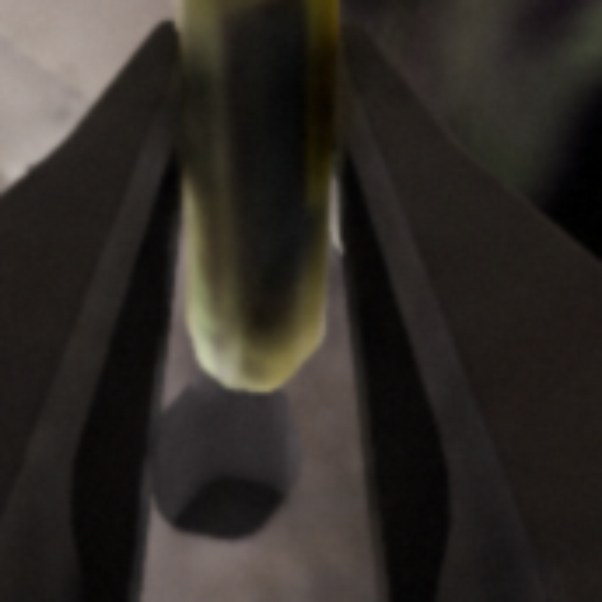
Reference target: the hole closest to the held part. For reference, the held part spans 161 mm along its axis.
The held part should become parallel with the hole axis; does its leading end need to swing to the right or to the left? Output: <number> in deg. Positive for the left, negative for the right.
-1

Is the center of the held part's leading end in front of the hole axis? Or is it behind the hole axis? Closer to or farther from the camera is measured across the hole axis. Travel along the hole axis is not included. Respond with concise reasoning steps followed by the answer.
Leading end at (255, 354), hole at (224, 449)
Gap along the axis ≈ 13.0 mm
Pushed straight in, it lands at (257, 402)
Its miss has a component of 43.8 px away from the viewer
Scale that way ≈ 7.01 px/mm
Offset = 43.8 / 7.01 = 6.2 mm
Answer: behind

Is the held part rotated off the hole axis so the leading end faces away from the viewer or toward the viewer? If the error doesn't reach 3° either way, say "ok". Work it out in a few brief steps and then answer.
Leading end at (255, 354)
50 mm back along its center line: (254, 70)
If it were straight, that would be at (248, 110)
The difference has a component of 42.2 px away from the viewer
At about 6.08 px/mm, that's 42.2 / 6.08 = 6.9 mm
Its rear end leans asin(6.9 / 50) = 8° that way, so its leading end points toward the viewer
Answer: toward
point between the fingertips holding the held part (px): (260, 56)
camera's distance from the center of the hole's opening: 16.1 cm
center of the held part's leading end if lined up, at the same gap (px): (221, 400)
